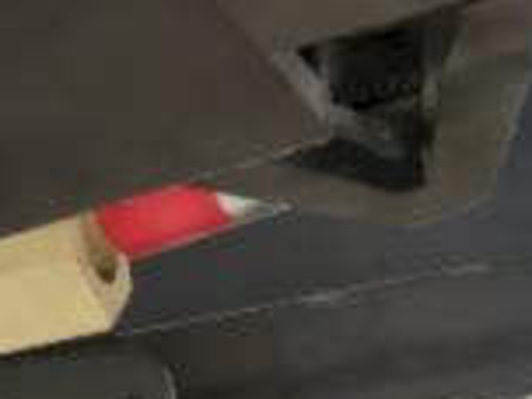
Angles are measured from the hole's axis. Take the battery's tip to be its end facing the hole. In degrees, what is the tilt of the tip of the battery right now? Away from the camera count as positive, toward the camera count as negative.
+12°
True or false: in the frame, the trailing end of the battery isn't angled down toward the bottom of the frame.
True
